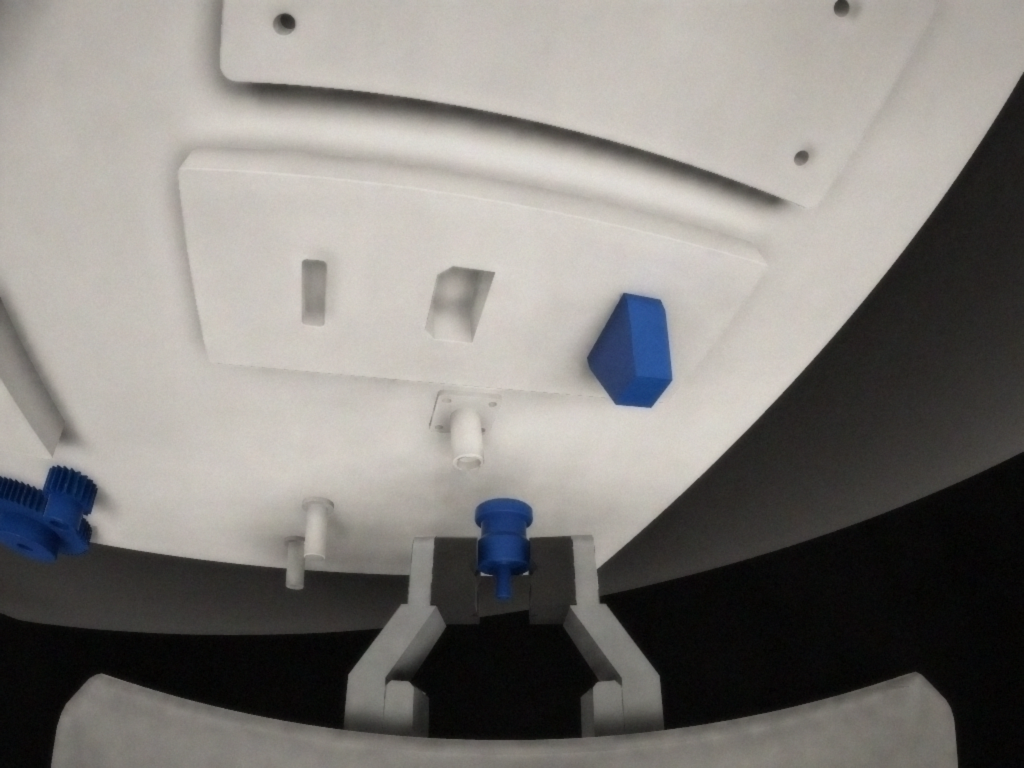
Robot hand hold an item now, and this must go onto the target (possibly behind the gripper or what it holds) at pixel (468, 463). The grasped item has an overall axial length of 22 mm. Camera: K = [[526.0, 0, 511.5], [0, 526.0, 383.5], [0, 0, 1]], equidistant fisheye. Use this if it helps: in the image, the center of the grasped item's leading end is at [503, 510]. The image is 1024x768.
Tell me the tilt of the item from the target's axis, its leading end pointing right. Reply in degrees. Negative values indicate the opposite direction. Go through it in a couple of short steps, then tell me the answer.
Leading end at [503, 510]
20 mm back along its center line: [503, 587]
If it were straight, that would be at [513, 587]
The difference has a component of 9.6 px left
At about 4.38 px/mm, that's 9.6 / 4.38 = 2.2 mm
Its tail end leans asin(2.2 / 20) = 6° that way, so its leading end points right
Final answer: 6
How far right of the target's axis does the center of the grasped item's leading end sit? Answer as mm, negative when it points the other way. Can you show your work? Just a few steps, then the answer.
Leading end at [503, 510], target at [468, 463]
Gap along the axis ≈ 14.1 mm
Pushed straight on, it lands at [497, 461]
Its miss has a component of 29.5 px right
Scale that way ≈ 3.87 px/mm
Offset = 29.5 / 3.87 = 7.6 mm
Final answer: 7.6
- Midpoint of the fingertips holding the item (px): [503, 540]
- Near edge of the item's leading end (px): [503, 497]
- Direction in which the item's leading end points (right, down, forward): [0.00, -0.78, 0.62]
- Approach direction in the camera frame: [-0.11, -0.78, 0.62]
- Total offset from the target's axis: 7.6 mm
